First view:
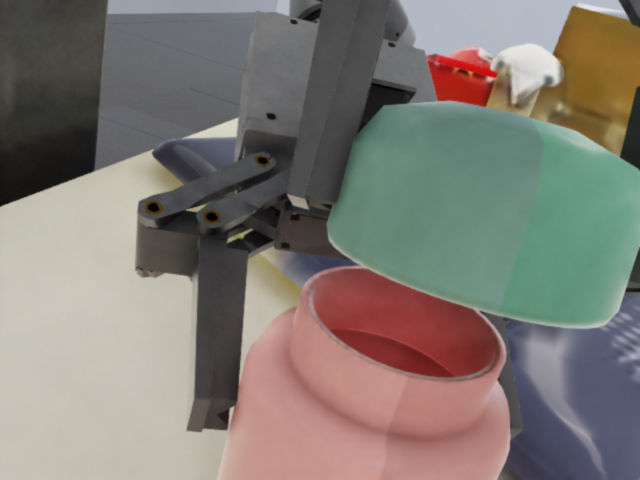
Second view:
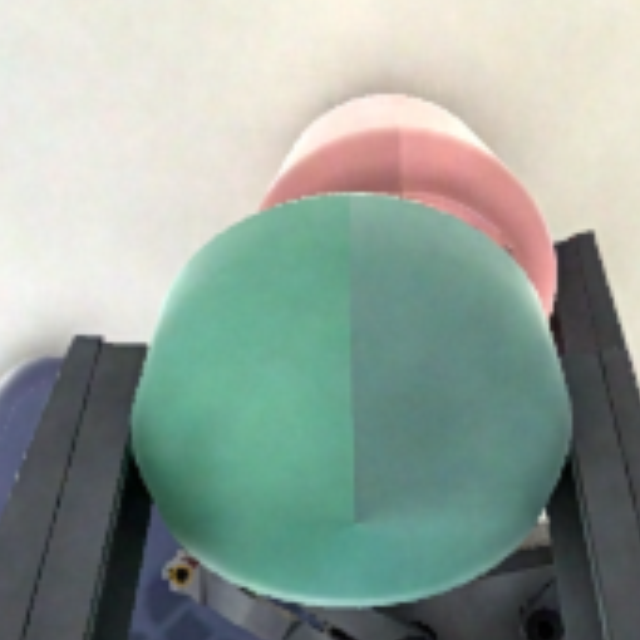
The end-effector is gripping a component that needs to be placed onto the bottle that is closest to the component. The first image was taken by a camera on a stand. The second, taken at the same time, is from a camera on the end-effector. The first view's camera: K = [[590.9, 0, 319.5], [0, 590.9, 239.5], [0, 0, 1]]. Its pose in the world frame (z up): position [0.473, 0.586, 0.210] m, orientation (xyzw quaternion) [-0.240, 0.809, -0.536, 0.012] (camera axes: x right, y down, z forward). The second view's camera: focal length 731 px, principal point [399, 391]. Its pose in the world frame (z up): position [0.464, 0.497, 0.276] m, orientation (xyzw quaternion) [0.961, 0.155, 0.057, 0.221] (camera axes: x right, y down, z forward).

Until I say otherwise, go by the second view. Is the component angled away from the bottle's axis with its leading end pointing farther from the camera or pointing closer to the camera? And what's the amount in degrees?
12° closer
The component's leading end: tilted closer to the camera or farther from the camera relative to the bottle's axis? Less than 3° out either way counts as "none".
Closer
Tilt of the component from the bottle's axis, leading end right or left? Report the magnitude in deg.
0°
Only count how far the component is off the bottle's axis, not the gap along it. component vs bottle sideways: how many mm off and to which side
10.3 mm, left
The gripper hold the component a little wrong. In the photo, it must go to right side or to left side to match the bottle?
Right side
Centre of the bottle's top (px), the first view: [403, 317]
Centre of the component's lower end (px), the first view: [463, 269]
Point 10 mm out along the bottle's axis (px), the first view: [414, 286]
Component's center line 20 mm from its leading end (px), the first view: [486, 195]
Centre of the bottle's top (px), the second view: [403, 327]
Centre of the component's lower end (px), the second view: [354, 362]
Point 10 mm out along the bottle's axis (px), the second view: [405, 345]
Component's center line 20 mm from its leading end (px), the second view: [355, 430]
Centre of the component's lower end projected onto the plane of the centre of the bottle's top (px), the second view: [355, 327]
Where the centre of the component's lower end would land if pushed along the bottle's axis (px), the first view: [440, 327]
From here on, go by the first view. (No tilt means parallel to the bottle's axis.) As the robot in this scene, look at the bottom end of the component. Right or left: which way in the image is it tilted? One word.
right
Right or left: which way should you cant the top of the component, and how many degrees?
Right, 4 degrees
